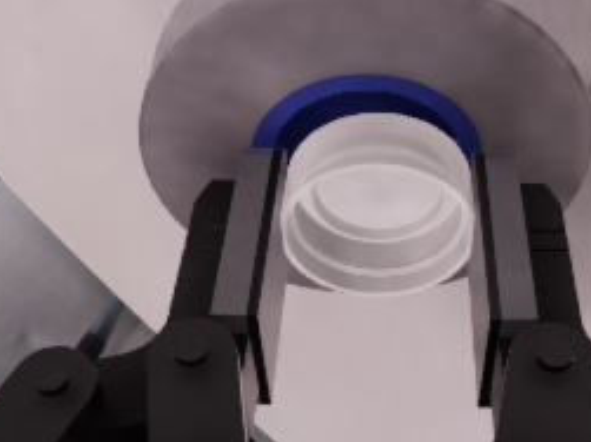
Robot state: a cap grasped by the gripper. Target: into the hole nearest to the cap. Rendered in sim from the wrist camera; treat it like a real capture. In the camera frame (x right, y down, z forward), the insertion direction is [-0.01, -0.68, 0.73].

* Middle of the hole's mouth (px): x=366, y=161
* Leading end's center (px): x=378, y=179
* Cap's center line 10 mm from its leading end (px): x=378, y=222
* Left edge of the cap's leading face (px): x=287, y=178
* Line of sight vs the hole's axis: 46 degrees
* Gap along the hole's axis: 2.4 mm
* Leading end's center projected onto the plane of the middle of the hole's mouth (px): x=378, y=169
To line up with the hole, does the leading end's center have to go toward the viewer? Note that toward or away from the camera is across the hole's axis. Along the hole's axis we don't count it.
Yes
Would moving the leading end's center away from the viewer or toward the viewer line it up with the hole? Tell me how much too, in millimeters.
2.1 mm toward
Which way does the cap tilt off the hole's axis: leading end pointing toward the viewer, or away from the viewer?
Away
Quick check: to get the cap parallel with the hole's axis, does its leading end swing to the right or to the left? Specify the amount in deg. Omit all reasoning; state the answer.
1 degree left
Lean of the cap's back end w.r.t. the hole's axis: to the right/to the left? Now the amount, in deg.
1 degree left
